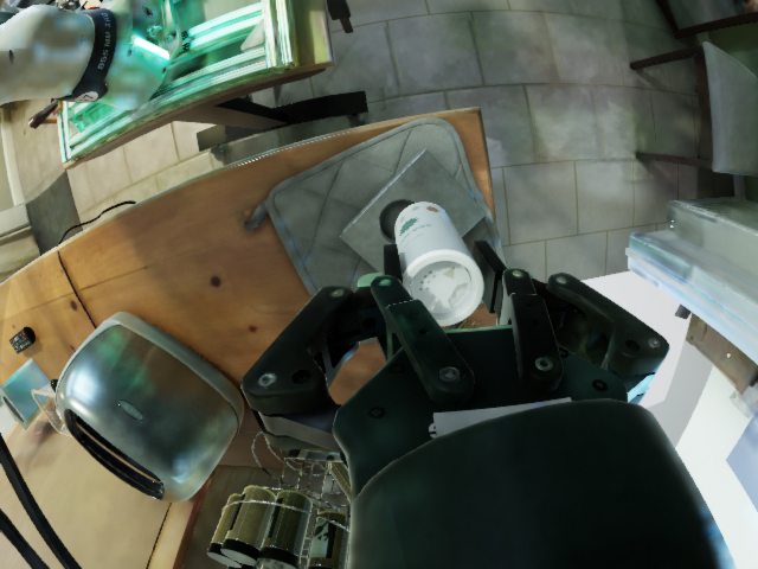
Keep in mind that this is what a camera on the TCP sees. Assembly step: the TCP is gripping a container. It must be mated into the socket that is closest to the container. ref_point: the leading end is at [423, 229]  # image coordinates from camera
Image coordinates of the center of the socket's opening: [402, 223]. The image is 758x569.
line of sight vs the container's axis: 20 degrees
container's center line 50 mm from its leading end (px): [432, 258]

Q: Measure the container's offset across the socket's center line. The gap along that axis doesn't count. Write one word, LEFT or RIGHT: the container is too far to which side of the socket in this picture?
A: RIGHT

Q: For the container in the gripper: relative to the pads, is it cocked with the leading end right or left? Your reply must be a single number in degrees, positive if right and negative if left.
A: 1
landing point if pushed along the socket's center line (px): [416, 210]

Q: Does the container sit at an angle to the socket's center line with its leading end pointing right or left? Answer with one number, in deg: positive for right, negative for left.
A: -1

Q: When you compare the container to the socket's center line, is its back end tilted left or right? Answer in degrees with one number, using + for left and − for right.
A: -1
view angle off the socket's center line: 13 degrees
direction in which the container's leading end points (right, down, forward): [0.02, -0.49, 0.87]

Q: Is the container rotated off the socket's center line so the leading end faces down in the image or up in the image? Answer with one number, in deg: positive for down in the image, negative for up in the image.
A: -5

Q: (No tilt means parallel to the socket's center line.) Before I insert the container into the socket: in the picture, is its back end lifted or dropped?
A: Dropped
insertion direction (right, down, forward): [0.04, -0.40, 0.91]

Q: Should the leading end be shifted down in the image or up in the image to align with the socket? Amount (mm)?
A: down, 12.7 mm

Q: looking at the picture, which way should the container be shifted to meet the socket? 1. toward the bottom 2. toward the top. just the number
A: 1
